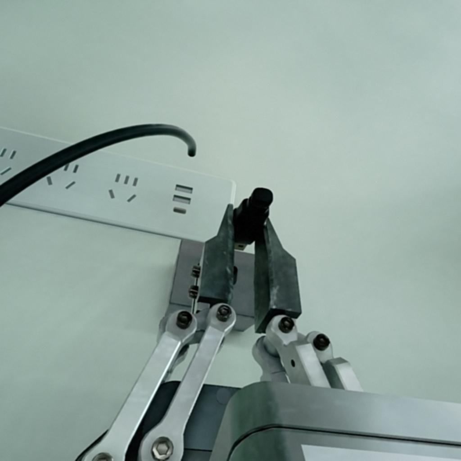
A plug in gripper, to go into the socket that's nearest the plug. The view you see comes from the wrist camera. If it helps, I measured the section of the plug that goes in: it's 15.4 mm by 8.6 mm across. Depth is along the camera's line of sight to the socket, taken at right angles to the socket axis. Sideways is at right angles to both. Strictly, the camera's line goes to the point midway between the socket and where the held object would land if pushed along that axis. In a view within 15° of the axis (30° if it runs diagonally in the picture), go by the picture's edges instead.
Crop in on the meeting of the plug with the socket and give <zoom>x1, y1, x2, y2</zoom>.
<zoom>140, 160, 280, 300</zoom>
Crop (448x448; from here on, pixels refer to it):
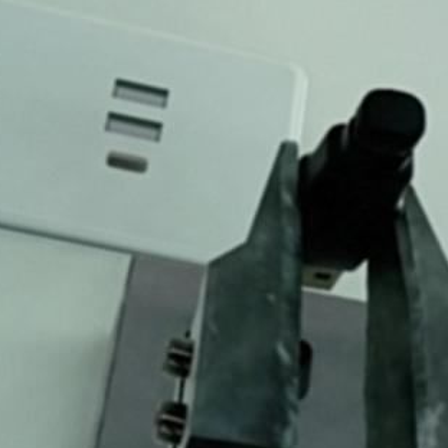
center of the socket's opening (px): (261, 362)
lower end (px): (297, 274)
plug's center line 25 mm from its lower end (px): (336, 210)
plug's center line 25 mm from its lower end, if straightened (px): (336, 209)
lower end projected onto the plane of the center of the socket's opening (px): (274, 313)

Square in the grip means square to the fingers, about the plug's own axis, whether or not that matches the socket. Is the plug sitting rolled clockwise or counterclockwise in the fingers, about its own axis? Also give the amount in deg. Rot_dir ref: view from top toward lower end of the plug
2° counterclockwise

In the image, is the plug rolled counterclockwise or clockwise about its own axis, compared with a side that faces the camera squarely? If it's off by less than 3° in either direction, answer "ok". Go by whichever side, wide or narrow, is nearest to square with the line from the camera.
counterclockwise

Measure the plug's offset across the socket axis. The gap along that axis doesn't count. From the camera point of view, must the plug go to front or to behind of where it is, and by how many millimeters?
To front, 10 mm

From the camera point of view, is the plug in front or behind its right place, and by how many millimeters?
Behind, 10 mm

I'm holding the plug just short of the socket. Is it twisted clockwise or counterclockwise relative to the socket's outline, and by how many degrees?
Counterclockwise, 3 degrees.

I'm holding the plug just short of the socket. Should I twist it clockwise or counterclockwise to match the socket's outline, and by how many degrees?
Clockwise, 3 degrees.
